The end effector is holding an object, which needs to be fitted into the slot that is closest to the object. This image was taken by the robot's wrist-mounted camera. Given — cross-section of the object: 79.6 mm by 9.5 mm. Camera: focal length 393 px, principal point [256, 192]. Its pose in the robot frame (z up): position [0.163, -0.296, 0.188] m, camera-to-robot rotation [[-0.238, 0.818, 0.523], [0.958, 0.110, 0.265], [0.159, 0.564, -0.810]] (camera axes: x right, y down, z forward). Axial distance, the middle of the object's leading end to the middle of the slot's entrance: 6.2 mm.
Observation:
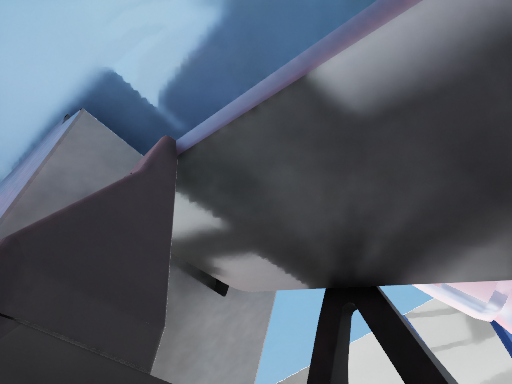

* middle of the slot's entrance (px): [169, 248]
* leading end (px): [177, 246]
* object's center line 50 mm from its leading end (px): [243, 229]
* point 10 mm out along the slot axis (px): [182, 245]
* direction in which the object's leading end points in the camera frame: [-0.61, 0.22, 0.76]
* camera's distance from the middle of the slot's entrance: 18.6 cm
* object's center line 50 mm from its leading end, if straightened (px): [260, 227]
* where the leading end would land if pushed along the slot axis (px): [169, 247]
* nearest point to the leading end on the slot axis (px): [177, 246]
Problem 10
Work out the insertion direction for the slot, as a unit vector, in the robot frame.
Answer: [0.69, -0.51, -0.51]
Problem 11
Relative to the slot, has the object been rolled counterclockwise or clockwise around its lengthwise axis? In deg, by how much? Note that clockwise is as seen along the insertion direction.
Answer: counterclockwise, 1°
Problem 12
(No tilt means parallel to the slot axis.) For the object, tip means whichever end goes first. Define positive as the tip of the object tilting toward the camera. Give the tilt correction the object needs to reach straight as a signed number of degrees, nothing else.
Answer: 10
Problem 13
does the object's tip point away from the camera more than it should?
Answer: yes
